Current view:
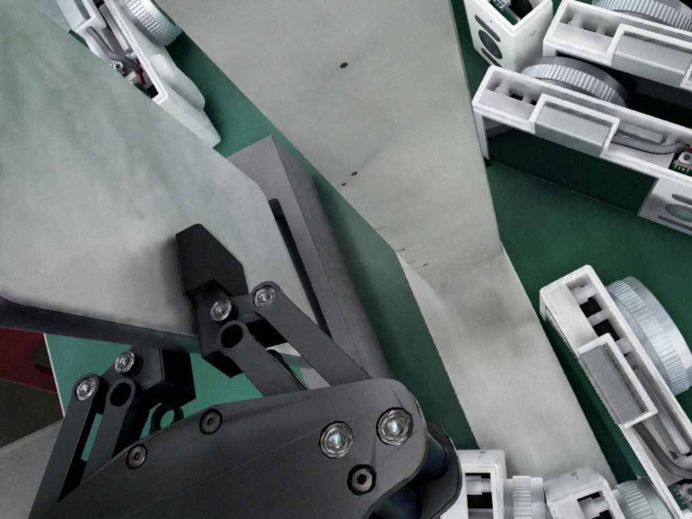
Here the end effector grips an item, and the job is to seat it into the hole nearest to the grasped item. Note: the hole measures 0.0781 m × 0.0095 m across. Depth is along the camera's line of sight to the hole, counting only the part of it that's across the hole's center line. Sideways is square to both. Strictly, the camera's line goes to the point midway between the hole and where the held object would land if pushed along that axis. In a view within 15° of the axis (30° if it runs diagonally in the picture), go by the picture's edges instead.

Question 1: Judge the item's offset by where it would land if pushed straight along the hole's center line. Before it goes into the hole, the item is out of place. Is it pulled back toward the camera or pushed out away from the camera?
Pulled back
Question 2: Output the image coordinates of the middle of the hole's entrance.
(298, 280)
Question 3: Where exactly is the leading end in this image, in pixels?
(287, 275)
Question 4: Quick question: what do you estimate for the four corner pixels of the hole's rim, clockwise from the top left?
(258, 205), (277, 196), (341, 362), (320, 371)
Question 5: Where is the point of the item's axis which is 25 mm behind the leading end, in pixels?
(263, 262)
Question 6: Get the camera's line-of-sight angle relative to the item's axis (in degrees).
22 degrees
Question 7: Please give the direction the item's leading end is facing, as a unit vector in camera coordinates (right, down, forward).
[0.25, 0.20, 0.95]
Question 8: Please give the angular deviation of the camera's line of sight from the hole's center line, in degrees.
22 degrees
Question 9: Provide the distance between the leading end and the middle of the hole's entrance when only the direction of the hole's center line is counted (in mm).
21.4 mm
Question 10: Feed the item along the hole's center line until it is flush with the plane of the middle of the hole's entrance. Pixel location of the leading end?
(304, 284)
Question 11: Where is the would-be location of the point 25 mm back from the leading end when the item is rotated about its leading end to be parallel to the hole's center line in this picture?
(262, 262)
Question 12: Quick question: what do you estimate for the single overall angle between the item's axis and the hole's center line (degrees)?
1 degree
